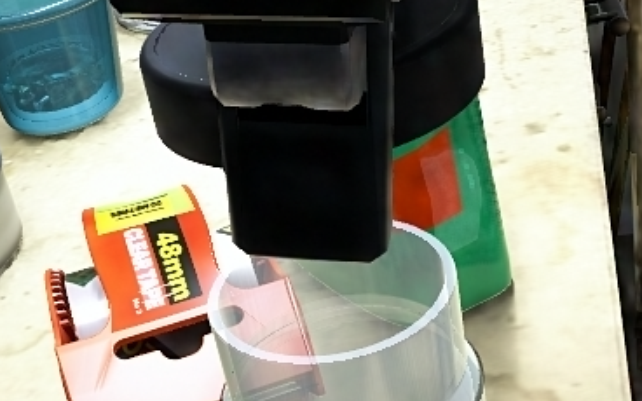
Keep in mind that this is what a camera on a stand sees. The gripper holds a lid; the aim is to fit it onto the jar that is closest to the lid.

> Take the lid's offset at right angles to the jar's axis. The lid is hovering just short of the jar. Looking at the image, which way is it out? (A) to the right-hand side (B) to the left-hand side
A
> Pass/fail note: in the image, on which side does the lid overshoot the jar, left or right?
Right
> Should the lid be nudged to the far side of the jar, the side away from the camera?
No
